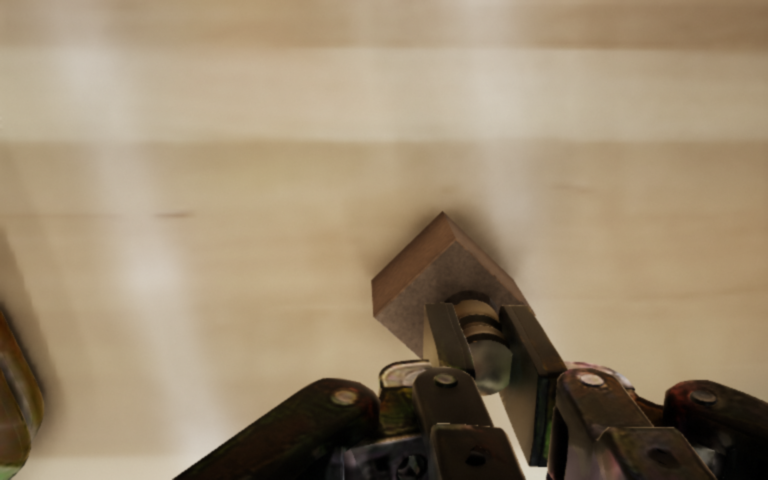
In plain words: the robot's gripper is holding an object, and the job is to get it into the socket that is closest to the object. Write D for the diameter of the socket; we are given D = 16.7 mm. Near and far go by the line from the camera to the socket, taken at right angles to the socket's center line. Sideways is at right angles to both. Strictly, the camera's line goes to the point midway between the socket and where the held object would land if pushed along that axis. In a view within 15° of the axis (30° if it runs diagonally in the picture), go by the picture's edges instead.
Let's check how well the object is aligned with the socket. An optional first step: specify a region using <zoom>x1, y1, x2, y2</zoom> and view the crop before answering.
<zoom>390, 230, 540, 380</zoom>
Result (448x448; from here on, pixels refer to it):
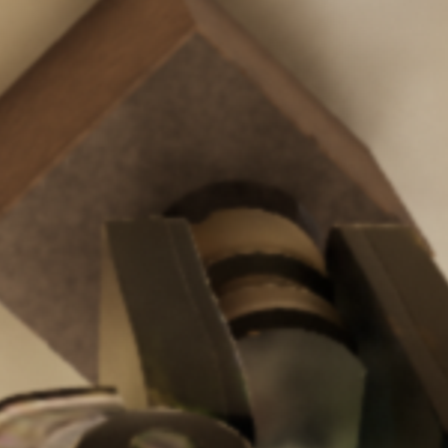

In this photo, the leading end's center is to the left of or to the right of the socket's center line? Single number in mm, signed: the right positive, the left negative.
-0.4

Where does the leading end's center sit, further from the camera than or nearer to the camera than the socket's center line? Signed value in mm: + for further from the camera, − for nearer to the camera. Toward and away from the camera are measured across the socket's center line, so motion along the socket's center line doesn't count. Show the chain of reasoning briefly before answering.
Leading end at [235, 283], socket at [233, 266]
Gap along the axis ≈ 7.6 mm
Pushed straight in, it lands at [222, 248]
Its miss has a component of 20.6 px nearer to the camera
Scale that way ≈ 10.12 px/mm
Offset = 20.6 / 10.12 = 2.0 mm
So: -2.0

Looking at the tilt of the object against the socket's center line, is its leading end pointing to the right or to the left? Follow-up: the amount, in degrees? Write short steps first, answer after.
Leading end at [235, 283]
20 mm back along its center line: [274, 397]
If it were straight, that would be at [276, 390]
The difference has a component of 4.0 px to the left
At about 12.97 px/mm, that's 4.0 / 12.97 = 0.3 mm
Its back end leans asin(0.3 / 20) = 1° that way, so its leading end points to the right
So: right, 1°

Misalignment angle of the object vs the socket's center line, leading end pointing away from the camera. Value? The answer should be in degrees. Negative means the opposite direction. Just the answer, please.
-1

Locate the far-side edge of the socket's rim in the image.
[263, 344]

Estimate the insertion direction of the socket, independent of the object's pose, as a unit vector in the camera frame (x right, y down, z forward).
[-0.04, -0.29, 0.95]

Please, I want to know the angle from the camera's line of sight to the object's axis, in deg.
27°
